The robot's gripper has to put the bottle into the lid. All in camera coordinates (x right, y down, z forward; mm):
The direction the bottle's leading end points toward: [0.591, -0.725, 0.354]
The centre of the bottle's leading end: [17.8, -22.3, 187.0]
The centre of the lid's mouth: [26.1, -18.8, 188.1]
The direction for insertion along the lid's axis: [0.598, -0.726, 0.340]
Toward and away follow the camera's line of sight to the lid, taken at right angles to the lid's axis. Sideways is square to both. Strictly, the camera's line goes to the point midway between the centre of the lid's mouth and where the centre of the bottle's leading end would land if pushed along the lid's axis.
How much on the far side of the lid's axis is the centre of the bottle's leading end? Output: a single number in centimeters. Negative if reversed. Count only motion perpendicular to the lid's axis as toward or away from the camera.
0.0
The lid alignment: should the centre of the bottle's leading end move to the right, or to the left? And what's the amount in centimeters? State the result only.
0.9 cm right
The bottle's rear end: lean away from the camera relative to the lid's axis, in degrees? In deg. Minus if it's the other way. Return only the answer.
-0.9
